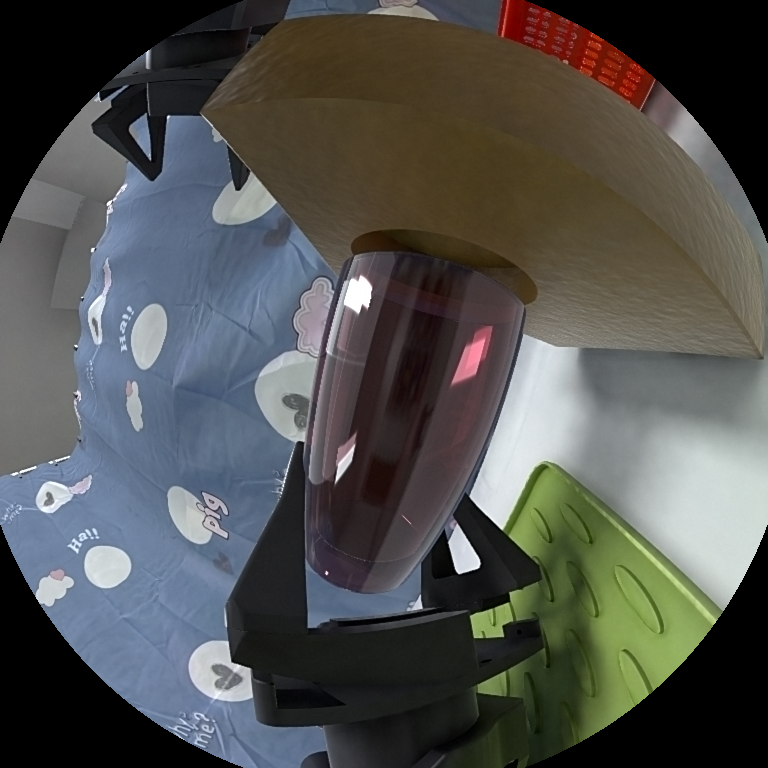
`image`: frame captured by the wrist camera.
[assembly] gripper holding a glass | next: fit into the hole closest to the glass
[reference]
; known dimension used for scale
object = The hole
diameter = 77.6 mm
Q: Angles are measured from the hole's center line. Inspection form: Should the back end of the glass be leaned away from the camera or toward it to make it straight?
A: The back end should be leaned 4° away from the camera.
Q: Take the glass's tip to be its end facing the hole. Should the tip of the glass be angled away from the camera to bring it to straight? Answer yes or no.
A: no
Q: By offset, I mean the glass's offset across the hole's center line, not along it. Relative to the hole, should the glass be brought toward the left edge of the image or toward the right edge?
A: It should be brought toward the right edge.
